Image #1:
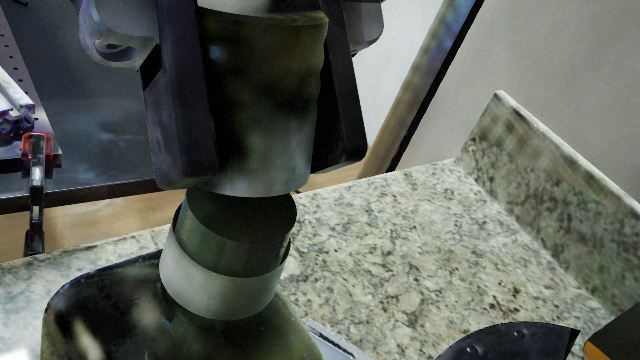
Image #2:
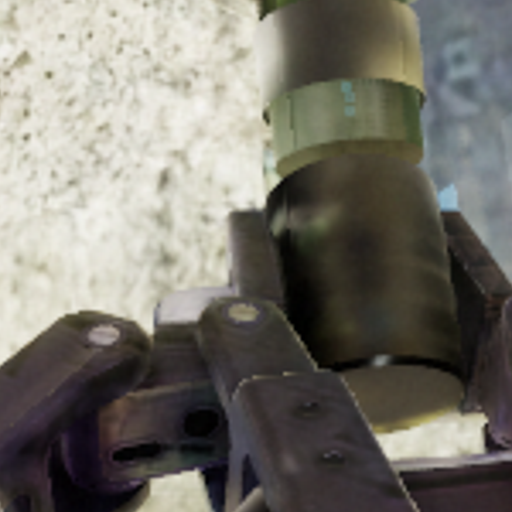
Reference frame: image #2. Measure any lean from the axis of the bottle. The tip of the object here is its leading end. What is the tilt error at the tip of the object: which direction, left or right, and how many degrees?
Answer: Left, 2°
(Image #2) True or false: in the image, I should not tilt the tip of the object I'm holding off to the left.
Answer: True
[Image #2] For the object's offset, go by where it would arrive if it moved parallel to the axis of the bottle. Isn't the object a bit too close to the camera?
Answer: Yes
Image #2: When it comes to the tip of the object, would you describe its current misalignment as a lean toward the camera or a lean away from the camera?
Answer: Away
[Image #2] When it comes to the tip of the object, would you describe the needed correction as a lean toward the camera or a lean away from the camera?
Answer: Toward
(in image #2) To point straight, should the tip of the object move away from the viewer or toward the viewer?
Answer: toward
